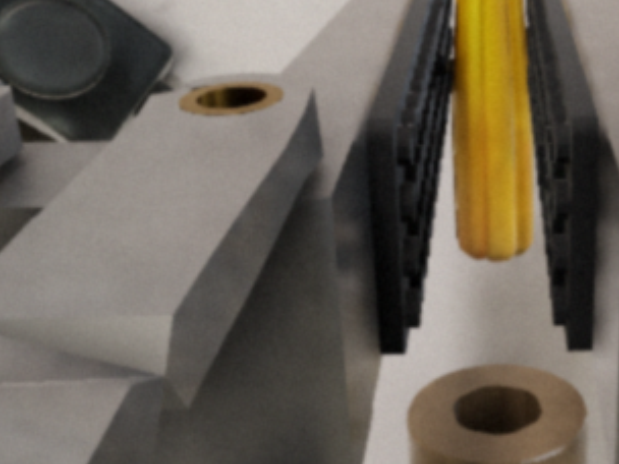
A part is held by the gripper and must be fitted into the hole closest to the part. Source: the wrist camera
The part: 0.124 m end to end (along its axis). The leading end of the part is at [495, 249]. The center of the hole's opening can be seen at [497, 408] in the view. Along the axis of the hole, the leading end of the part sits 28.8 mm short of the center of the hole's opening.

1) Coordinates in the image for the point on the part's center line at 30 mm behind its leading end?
[490, 72]
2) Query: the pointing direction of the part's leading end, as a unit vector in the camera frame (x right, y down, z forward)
[0.01, 0.95, 0.32]
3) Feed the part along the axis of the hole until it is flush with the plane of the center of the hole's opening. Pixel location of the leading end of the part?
[497, 408]
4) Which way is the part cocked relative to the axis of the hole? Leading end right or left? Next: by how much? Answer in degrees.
0 deg
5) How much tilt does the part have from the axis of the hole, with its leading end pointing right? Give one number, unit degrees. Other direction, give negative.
0
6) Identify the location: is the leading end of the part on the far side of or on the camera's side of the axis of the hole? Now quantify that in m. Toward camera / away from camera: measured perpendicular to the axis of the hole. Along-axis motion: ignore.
far side, 0.0002 m
